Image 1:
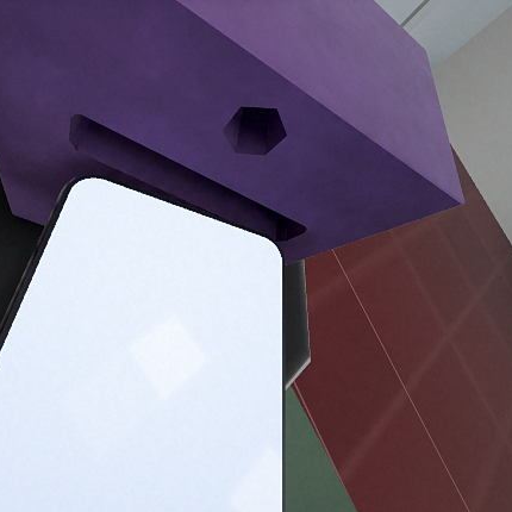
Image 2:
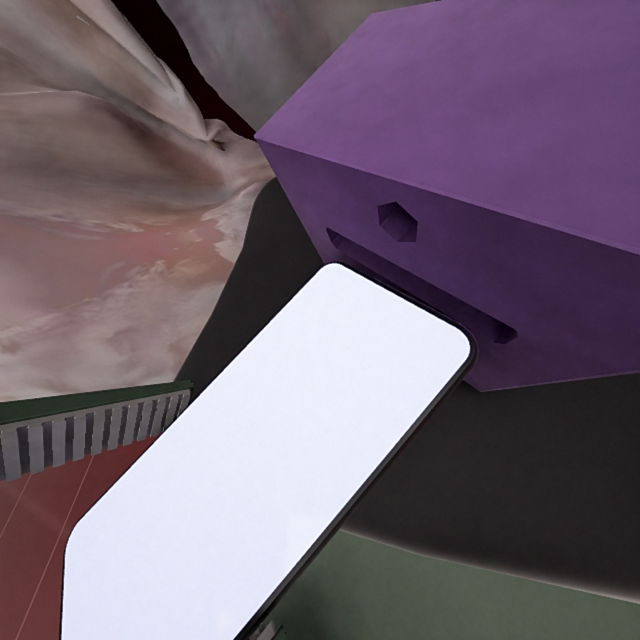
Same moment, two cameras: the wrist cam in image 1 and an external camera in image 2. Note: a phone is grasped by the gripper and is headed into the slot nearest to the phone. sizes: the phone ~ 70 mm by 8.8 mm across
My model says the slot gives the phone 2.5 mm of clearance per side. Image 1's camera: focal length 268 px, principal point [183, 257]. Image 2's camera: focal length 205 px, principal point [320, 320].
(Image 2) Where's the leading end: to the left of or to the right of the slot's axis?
right
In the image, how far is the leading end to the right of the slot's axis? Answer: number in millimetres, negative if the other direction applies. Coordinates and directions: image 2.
2.8
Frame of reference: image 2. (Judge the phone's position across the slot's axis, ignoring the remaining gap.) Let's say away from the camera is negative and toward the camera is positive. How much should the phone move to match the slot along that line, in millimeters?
+6.7 mm
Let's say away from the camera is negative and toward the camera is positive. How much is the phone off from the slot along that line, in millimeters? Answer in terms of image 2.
-6.7 mm
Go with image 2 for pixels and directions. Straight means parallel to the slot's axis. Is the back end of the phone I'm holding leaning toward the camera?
Yes.
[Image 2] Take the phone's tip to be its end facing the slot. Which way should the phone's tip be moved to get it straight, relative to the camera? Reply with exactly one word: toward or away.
toward
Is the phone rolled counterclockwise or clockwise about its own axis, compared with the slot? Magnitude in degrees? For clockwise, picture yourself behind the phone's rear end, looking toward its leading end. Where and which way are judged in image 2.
counterclockwise, 5°
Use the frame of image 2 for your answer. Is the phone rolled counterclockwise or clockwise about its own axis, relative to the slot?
counterclockwise
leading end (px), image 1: [187, 210]
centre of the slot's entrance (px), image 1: [198, 191]
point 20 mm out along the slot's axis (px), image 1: [185, 251]
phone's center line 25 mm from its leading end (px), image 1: [173, 284]
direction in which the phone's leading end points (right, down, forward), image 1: [0.16, -0.89, 0.43]
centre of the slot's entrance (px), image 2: [397, 276]
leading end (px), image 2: [393, 291]
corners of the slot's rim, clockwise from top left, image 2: [324, 225], [523, 333], [500, 346], [333, 246]
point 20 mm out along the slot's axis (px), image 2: [360, 316]
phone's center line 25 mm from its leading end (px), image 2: [351, 337]
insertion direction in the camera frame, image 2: [0.68, -0.73, 0.03]
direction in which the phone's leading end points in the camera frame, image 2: [0.68, -0.73, 0.08]
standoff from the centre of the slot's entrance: 2.8 mm
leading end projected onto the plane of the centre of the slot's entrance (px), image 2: [398, 286]
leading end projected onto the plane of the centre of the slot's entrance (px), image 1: [189, 203]
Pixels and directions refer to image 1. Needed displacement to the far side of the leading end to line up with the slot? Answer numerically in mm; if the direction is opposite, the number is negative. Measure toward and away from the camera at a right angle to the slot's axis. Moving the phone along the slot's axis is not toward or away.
-6.9
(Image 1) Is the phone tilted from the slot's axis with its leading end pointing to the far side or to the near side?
far side
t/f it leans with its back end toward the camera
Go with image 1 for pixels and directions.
true
